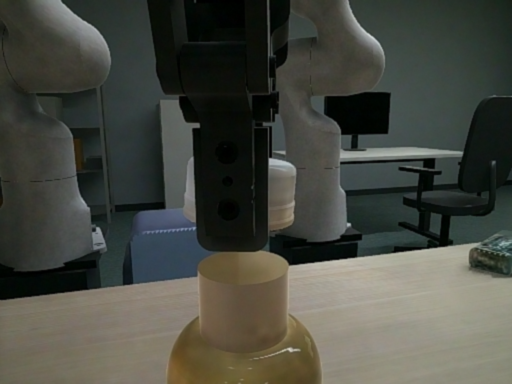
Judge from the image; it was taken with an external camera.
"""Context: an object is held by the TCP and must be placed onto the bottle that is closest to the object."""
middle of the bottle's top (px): (243, 265)
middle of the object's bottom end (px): (238, 215)
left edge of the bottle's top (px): (197, 266)
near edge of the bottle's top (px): (243, 284)
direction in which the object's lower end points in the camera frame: [-0.08, 0.98, 0.18]
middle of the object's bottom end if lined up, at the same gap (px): (242, 214)
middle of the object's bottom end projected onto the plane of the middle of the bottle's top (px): (239, 266)
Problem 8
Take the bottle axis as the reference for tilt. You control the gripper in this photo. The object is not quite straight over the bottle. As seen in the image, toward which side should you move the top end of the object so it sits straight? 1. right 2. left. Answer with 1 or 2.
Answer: 2
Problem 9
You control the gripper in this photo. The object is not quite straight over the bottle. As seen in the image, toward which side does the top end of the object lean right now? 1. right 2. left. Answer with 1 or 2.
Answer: 1
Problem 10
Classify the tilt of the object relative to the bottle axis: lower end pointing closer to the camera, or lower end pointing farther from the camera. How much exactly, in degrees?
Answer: 0.3 deg closer
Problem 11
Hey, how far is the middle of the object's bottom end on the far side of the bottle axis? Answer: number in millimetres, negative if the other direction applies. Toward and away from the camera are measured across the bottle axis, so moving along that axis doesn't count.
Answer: -1
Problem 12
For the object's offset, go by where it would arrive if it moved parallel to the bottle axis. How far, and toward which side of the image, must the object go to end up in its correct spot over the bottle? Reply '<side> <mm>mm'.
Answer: right 1mm
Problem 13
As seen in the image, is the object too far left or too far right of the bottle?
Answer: Too far left
